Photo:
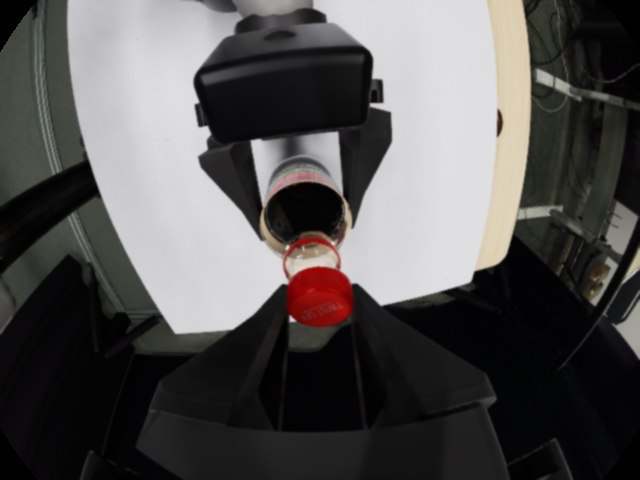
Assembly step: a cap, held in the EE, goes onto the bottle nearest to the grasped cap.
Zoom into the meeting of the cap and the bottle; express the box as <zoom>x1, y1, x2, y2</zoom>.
<zoom>230, 230, 350, 350</zoom>
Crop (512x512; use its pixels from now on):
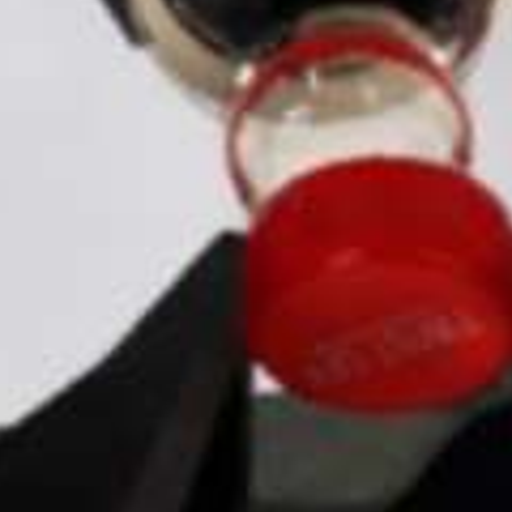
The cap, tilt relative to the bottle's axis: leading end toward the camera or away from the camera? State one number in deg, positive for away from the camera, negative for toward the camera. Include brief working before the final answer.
If it were straight, the cap would be seen about 41° from end-on
It's seen about 49° from end-on
Its rear end leans 49 - 41 = 8° away from the camera, so its leading end points toward the camera
So: -8
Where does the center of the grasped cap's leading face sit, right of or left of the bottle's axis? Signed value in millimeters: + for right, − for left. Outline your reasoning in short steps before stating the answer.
Leading end at (382, 251), bottle at (359, 215)
Gap along the axis ≈ 6.6 mm
Pushed straight on, it lands at (376, 213)
Its miss has a component of 16.5 px right
Scale that way ≈ 8.84 px/mm
Offset = 16.5 / 8.84 = 1.9 mm
So: 1.9
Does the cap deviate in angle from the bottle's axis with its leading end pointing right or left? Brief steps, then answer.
Leading end at (382, 251)
10 mm back along its center line: (384, 324)
If it were straight, that would be at (393, 315)
The difference has a component of 11.0 px left
At about 9.84 px/mm, that's 11.0 / 9.84 = 1.1 mm
Its rear end leans asin(1.1 / 10) = 6° that way, so its leading end points right
So: Right
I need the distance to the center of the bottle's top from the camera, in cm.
12.4 cm
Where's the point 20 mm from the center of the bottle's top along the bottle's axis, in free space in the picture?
(379, 341)
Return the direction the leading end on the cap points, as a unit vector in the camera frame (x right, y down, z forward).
[-0.02, -0.61, 0.79]
